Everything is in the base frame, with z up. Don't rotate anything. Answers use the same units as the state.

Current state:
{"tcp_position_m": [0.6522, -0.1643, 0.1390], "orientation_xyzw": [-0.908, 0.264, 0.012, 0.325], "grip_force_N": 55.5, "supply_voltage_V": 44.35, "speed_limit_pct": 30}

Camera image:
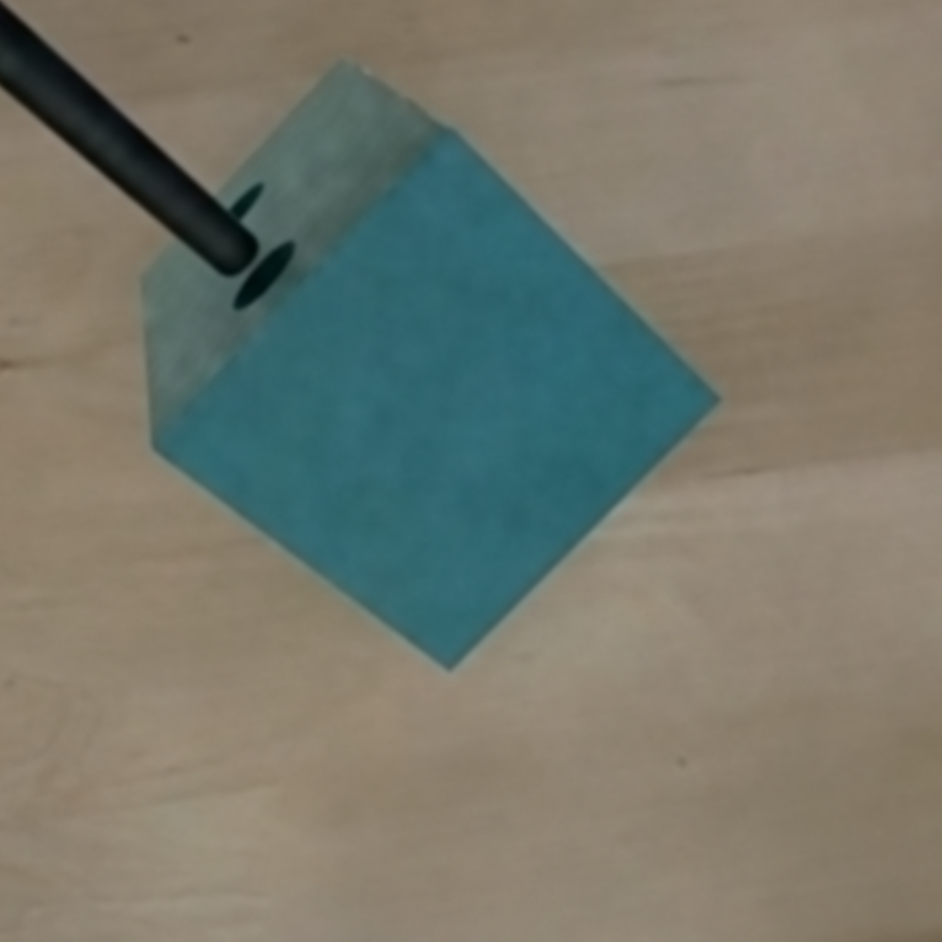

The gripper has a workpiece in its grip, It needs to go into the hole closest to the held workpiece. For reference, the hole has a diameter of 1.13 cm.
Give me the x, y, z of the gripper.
[0.6522, -0.1643, 0.1390]
